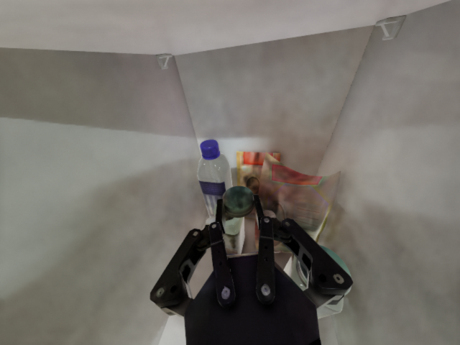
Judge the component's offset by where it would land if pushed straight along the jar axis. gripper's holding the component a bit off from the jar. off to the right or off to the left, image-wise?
to the right

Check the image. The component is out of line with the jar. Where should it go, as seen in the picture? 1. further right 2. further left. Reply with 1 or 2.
2
